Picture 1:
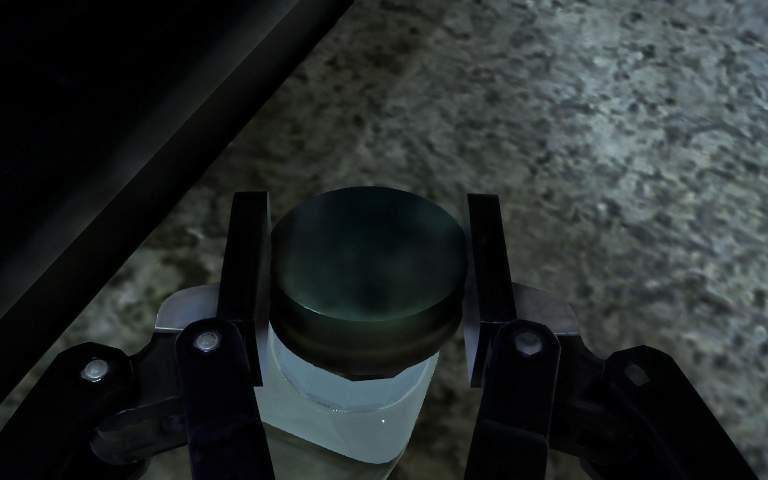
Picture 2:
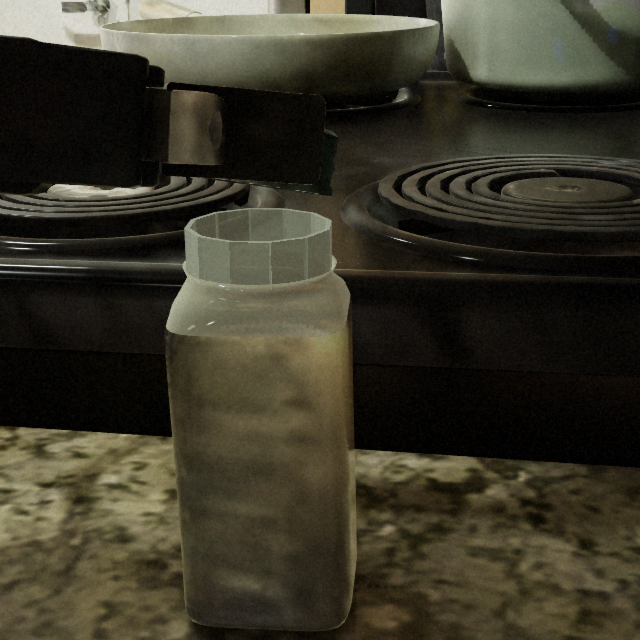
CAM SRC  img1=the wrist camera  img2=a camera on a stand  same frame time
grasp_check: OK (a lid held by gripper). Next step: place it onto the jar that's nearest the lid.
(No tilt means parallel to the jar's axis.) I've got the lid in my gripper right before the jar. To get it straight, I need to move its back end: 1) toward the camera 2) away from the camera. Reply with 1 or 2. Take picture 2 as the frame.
1
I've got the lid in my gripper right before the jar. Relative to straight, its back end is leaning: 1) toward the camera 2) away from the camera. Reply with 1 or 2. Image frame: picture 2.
2
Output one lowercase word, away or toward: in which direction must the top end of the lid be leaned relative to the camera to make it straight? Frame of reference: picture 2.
toward
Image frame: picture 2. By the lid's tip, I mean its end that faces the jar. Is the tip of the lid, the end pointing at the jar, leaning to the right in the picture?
No
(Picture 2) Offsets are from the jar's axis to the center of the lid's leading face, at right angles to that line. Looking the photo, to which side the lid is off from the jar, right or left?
Left
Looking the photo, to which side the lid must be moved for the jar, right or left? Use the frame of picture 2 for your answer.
Right
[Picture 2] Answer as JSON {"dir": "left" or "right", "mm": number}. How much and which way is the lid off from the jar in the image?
{"dir": "left", "mm": 3.0}
